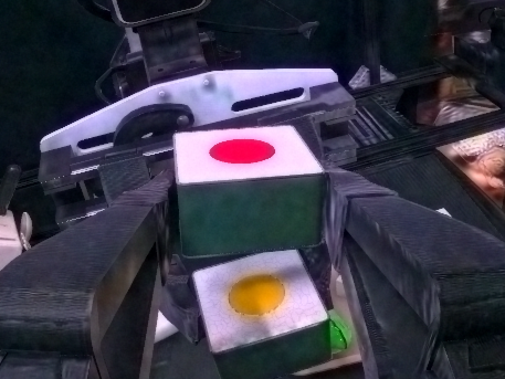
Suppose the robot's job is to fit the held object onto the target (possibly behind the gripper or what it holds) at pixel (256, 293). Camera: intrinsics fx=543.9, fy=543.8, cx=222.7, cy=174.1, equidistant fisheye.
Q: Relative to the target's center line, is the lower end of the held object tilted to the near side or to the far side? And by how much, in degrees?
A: Near side, 9.4°
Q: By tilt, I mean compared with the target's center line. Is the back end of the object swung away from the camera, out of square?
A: Yes
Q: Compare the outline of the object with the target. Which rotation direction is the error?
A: Clockwise
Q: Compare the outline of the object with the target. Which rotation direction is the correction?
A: Counterclockwise
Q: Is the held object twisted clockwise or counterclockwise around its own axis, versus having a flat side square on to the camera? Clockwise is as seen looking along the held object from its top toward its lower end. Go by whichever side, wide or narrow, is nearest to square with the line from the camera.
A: Counterclockwise
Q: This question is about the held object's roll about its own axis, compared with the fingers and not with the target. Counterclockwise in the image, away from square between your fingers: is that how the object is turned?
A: Yes
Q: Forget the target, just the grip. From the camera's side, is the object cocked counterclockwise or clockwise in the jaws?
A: counterclockwise
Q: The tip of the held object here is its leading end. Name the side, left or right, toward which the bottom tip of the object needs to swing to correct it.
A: right
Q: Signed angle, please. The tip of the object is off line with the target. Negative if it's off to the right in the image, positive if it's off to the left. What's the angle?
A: 8.6°
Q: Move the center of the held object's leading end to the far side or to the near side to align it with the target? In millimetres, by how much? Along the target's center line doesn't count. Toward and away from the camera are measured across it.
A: Near side, 3.6 mm
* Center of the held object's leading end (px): (243, 220)
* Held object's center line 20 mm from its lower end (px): (242, 156)
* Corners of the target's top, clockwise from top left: (189, 269), (294, 241), (333, 319), (210, 355)
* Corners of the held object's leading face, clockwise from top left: (177, 196), (291, 187), (323, 247), (182, 260)
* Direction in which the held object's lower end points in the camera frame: [0.03, 0.91, 0.41]
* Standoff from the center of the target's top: 27.7 mm
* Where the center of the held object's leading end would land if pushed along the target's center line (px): (256, 285)
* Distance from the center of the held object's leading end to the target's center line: 3.7 mm
